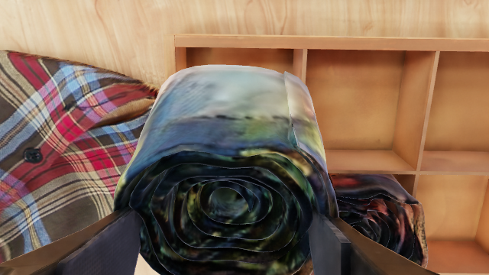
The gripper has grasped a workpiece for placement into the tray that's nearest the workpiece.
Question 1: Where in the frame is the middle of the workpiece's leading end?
(235, 135)

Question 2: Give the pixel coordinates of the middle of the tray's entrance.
(238, 111)

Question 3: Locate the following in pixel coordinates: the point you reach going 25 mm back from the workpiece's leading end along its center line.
(232, 167)

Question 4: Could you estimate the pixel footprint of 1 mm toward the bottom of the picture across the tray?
1.5

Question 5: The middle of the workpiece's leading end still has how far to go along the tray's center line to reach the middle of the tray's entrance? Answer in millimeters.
Unclear when looking along the axis: probably 45 to 70 mm. A side view would settle it.

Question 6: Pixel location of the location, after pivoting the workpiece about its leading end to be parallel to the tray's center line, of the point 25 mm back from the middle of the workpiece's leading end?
(233, 150)

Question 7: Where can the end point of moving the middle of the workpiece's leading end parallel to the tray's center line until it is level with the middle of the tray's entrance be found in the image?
(236, 111)

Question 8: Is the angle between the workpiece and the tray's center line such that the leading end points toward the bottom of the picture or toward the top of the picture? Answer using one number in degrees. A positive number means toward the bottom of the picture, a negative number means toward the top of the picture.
-20

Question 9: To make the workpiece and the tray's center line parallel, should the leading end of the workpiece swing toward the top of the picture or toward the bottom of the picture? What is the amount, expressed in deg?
20 deg down

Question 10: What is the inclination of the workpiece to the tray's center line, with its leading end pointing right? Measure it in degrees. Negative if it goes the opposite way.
+2

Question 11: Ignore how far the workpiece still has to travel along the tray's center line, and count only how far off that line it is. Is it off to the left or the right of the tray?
left

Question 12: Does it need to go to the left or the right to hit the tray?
right

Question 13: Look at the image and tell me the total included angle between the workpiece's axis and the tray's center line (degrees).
20
